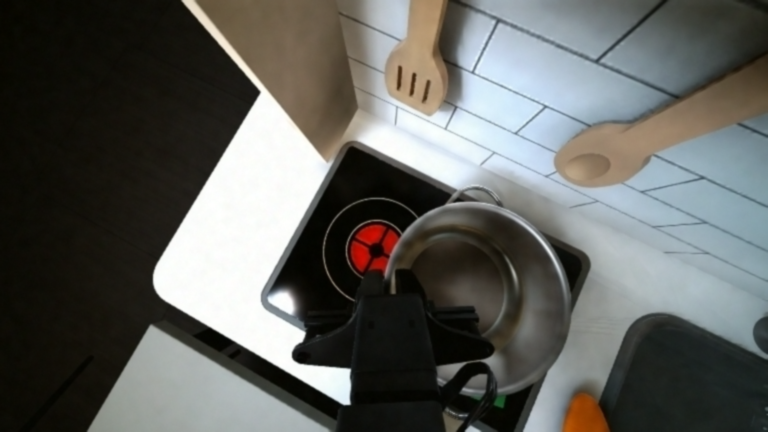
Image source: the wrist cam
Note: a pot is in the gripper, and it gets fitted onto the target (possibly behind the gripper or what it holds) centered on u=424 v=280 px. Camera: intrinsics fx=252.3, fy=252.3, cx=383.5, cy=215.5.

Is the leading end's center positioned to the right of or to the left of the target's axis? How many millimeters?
21.9 mm right
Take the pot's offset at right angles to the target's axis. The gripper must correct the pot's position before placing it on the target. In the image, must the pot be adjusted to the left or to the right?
To the left
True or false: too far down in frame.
True
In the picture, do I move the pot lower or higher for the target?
Move it higher in the picture.
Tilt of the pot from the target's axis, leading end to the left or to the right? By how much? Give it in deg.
1° left
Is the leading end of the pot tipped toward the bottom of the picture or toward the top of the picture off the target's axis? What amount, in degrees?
7° down
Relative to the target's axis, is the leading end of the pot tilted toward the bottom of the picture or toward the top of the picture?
Down
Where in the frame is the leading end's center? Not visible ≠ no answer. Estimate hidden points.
(455, 288)
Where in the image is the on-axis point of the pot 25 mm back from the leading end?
(464, 289)
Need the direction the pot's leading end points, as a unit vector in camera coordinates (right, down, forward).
[0.00, 0.24, 0.97]
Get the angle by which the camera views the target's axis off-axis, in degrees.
10
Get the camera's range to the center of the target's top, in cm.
26.0 cm
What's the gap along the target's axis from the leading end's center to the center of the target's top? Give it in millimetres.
Can't tell exactly from nearly end-on: about 28 to 55 mm. A look from the side would help.
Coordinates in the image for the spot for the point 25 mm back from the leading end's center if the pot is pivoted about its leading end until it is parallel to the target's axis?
(463, 293)
